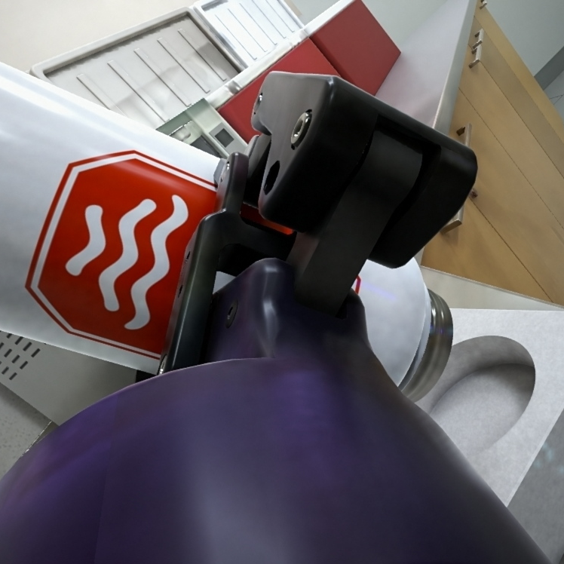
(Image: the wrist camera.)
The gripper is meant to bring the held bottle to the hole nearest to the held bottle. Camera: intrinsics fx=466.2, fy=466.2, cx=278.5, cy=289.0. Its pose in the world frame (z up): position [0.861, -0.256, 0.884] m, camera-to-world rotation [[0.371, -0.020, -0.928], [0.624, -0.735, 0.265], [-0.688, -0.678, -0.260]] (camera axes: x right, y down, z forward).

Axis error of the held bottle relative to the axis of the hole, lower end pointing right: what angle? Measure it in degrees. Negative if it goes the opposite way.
23
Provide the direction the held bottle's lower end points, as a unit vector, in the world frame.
[0.06, 0.39, -0.92]
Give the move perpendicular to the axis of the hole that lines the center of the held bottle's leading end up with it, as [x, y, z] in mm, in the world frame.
[-1.3, 1.8, 0.0]
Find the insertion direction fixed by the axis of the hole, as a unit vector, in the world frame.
[0.00, 0.00, -1.00]
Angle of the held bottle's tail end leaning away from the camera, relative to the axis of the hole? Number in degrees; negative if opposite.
-6
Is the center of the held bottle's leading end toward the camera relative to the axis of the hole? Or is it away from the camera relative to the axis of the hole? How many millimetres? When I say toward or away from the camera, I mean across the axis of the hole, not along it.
Toward, 1.9 mm
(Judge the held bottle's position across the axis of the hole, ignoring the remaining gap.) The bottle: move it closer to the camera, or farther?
Farther
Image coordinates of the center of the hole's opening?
(459, 393)
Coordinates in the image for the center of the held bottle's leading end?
(411, 347)
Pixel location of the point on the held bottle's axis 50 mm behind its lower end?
(321, 315)
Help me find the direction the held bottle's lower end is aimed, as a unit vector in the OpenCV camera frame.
[0.90, 0.33, 0.29]
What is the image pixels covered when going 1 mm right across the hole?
2.0
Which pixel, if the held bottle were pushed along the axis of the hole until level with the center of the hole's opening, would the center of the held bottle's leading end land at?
(459, 397)
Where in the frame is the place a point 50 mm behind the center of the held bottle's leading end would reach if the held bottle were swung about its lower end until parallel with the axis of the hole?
(344, 276)
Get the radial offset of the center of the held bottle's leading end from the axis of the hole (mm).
2.2 mm
